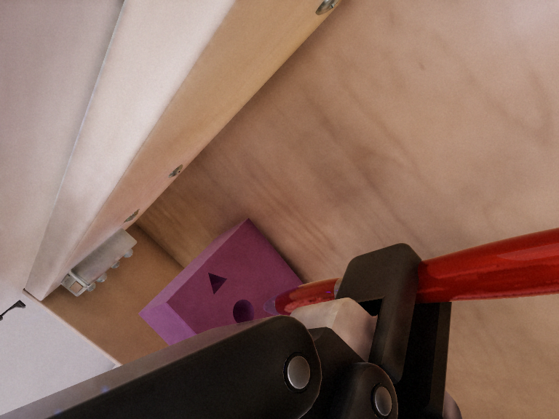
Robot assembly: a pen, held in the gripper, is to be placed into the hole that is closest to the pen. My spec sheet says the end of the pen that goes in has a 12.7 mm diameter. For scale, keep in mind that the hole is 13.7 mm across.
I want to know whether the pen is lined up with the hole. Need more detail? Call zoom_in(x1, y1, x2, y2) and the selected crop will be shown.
zoom_in(180, 240, 320, 380)
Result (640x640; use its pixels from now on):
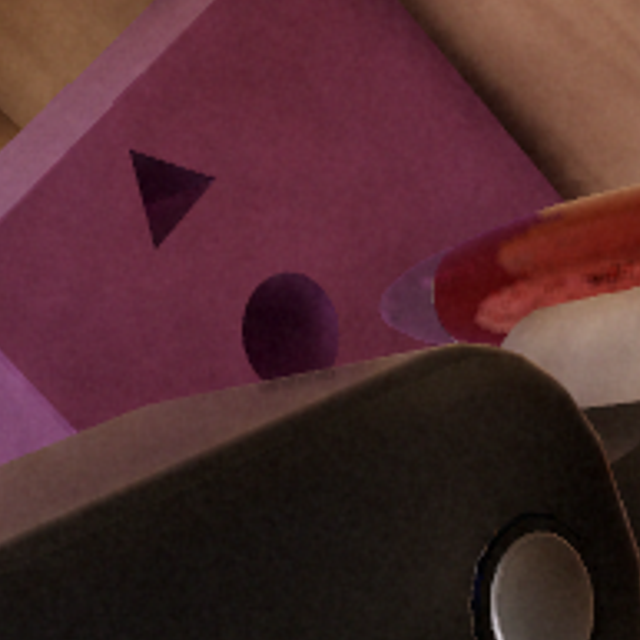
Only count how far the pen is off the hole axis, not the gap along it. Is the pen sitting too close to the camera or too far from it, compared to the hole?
Too close
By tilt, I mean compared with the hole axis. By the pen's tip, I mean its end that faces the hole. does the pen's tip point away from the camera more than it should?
yes
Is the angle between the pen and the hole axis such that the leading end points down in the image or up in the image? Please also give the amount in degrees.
up, 2.1 degrees
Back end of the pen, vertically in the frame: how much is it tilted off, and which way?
2.1°, down
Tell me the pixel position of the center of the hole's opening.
(292, 331)
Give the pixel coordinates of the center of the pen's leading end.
(393, 307)
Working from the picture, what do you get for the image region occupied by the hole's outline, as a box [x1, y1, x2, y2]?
[242, 272, 339, 393]
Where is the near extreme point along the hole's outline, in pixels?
(242, 343)
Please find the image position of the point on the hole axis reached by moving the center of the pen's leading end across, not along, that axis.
(408, 305)
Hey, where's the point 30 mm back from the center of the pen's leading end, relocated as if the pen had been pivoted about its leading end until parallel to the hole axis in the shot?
(592, 261)
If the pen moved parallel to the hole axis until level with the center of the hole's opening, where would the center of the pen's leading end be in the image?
(277, 334)
